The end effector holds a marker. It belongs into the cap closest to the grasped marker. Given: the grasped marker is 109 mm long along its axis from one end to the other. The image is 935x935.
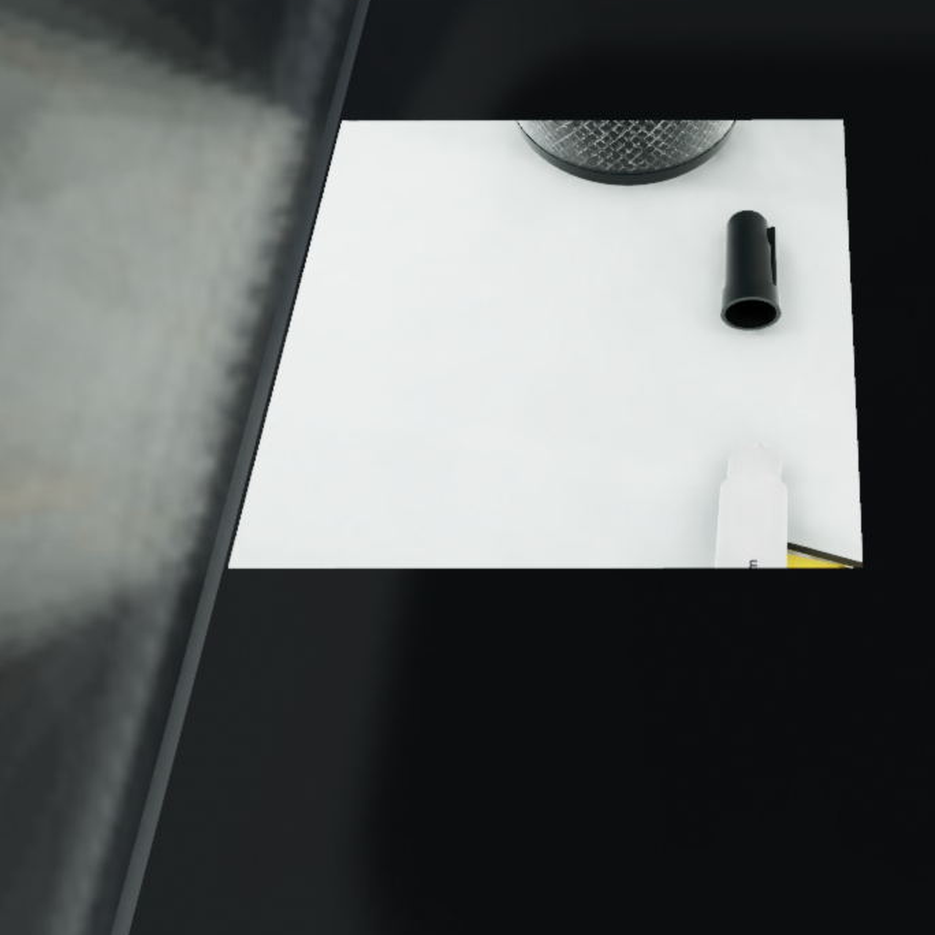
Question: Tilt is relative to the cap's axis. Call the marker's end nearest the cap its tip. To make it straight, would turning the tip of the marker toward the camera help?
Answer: Yes
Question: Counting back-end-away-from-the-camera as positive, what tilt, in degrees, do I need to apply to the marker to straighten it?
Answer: 11 degrees
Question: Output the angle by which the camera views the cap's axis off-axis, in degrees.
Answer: 57
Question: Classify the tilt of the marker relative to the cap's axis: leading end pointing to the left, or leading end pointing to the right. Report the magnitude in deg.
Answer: 3° right
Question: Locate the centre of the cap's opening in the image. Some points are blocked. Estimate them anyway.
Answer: [750, 314]
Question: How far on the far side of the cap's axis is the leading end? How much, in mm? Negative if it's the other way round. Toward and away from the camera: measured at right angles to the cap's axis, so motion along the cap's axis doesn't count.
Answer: 5.1
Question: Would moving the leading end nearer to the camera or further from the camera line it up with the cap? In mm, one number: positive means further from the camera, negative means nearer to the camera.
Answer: -5.1
